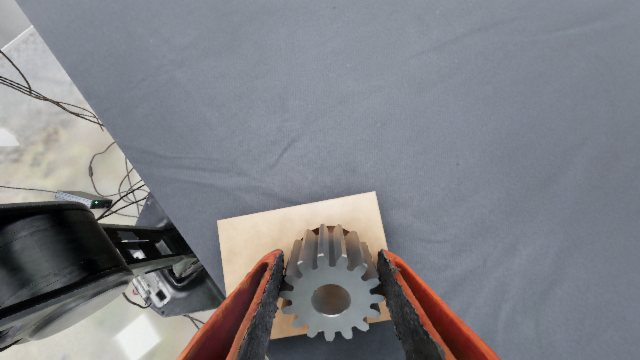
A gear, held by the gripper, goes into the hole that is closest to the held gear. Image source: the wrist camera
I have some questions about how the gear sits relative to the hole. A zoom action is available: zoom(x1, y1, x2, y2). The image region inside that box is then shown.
zoom(260, 150, 430, 320)
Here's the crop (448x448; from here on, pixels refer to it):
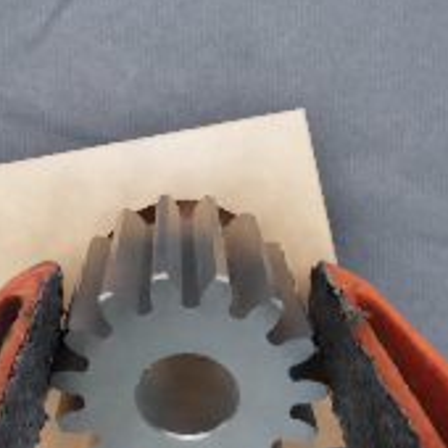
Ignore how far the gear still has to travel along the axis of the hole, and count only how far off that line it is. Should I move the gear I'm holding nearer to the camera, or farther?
I should move it farther.
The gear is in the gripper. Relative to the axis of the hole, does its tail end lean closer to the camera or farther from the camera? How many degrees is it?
19° farther
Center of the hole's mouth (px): (183, 301)
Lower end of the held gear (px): (183, 289)
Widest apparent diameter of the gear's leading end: 211 px
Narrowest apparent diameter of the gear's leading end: 184 px
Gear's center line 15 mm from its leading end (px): (185, 345)
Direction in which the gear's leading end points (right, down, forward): [0.03, -0.24, 0.97]
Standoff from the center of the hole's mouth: 10 mm
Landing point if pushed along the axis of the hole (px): (183, 274)
